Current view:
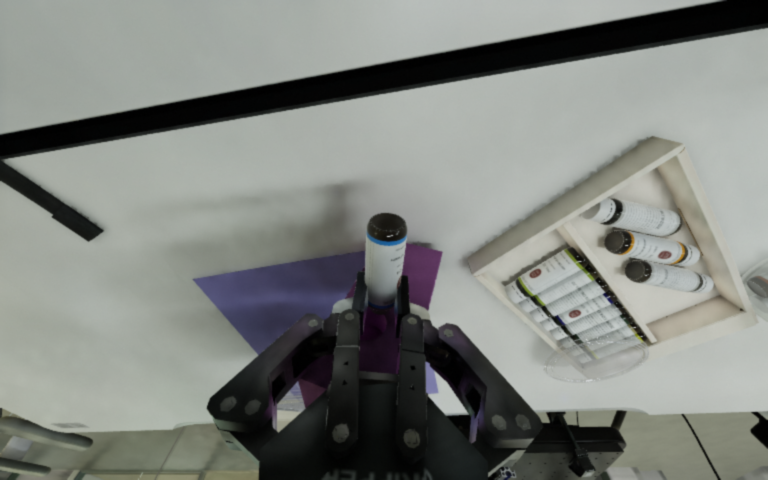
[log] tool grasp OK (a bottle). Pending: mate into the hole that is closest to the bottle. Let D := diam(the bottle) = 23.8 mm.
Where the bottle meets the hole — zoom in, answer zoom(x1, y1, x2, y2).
zoom(240, 200, 430, 390)
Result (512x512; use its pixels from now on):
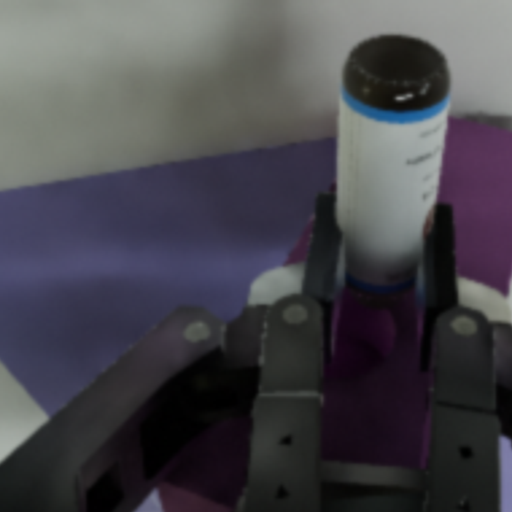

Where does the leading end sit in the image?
(378, 285)

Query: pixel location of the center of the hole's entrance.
(340, 329)

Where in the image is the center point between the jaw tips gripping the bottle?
(382, 226)

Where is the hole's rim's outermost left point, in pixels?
(286, 327)

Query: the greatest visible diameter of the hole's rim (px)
108 px

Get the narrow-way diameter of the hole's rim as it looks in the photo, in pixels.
90 px

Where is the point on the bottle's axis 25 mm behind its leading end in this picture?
(384, 218)

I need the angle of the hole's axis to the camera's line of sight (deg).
37°

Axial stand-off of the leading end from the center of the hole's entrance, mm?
7.5 mm

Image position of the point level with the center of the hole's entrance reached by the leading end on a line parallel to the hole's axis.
(377, 303)

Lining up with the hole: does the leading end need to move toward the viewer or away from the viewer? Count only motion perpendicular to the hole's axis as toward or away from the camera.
Toward

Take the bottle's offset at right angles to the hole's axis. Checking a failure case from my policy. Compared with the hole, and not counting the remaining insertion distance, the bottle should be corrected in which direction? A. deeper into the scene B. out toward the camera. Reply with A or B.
B
